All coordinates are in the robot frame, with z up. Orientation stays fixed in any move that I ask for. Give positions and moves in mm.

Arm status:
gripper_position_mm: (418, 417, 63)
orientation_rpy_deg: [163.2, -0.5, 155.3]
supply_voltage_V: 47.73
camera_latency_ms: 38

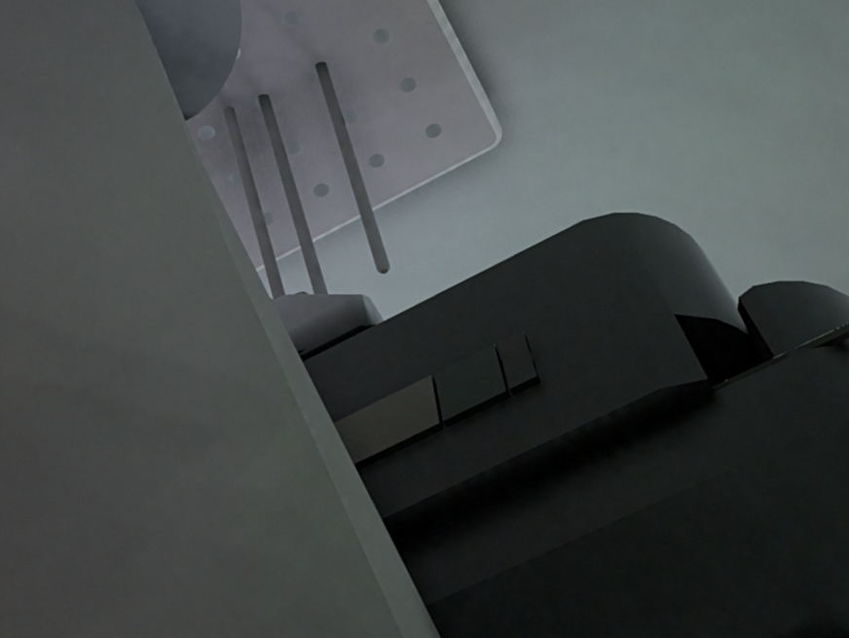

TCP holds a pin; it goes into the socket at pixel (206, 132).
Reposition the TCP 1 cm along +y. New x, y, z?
(418, 427, 63)
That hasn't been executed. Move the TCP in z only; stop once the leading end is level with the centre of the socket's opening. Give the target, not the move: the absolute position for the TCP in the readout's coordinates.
(418, 417, 62)
